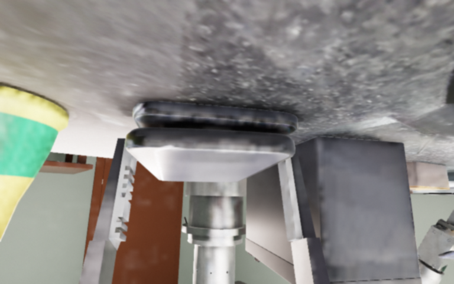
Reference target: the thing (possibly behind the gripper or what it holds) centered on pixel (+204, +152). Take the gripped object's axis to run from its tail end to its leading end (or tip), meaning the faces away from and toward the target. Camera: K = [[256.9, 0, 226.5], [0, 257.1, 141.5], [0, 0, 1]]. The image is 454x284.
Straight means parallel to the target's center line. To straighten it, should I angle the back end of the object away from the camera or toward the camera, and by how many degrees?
Away from the camera, 2 degrees
